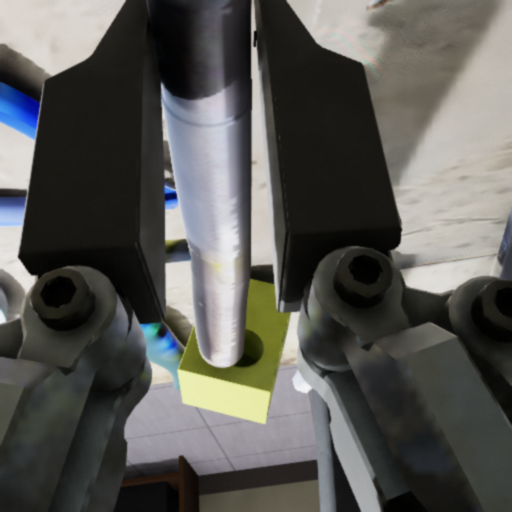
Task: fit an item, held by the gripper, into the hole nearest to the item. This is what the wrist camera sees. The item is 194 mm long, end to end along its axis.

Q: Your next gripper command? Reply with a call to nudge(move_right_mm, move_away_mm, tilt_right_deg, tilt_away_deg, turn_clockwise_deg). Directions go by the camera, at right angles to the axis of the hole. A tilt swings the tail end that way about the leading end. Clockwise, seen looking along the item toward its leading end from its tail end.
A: nudge(8.2, 9.4, 0, 9, 0)
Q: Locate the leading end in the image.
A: [221, 346]
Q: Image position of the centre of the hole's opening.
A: [240, 346]
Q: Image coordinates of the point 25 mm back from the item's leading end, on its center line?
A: [220, 324]
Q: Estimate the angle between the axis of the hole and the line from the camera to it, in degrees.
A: 28.1
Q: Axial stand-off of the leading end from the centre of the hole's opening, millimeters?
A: 17 mm
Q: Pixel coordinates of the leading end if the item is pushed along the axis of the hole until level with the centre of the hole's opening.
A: [222, 366]
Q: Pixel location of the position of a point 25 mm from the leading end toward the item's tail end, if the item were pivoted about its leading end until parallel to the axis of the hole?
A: [221, 314]
